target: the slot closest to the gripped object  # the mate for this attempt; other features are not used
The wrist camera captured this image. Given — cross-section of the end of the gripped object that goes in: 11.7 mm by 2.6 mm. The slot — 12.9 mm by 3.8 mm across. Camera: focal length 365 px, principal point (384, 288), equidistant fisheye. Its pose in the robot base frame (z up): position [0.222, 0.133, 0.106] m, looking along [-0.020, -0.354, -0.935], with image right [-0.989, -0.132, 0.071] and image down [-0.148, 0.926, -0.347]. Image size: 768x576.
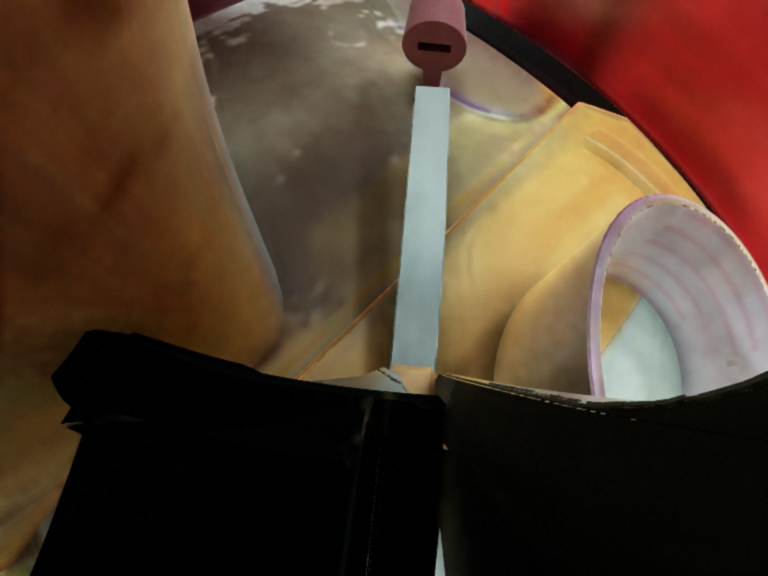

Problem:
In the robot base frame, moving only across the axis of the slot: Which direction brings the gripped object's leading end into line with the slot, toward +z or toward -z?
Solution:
+z
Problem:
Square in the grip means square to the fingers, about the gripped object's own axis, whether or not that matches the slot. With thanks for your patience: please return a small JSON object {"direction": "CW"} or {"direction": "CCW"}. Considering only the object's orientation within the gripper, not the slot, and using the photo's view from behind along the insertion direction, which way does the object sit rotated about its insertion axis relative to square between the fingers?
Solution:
{"direction": "CCW"}
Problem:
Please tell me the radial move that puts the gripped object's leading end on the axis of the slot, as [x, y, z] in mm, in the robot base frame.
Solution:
[0.7, 0.0, 2.1]
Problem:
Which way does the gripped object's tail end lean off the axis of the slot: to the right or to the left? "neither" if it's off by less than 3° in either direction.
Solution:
neither
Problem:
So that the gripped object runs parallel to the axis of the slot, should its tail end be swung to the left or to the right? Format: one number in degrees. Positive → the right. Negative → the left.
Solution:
-1
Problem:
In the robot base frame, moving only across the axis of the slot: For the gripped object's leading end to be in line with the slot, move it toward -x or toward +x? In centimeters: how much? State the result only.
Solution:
+x, 0.1 cm
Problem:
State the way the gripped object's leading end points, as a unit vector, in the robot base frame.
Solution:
[0.04, -0.99, 0.16]
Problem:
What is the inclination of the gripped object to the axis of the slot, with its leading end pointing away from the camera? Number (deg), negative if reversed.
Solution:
-9
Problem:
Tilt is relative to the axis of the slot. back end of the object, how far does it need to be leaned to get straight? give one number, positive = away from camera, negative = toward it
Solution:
-9°
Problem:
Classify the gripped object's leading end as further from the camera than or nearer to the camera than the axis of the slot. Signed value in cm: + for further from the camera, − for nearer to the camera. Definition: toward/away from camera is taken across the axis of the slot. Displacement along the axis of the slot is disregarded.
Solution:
0.2
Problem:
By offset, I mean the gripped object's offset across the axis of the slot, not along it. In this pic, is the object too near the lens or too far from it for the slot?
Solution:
Too far
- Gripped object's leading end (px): (432, 88)
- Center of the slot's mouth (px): (434, 47)
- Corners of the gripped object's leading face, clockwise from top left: (414, 85), (449, 87), (449, 92), (415, 90)
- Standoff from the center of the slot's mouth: 2.5 cm
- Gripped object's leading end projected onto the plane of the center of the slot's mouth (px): (435, 52)
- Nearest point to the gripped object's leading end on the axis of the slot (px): (431, 83)
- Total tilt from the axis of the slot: 9°
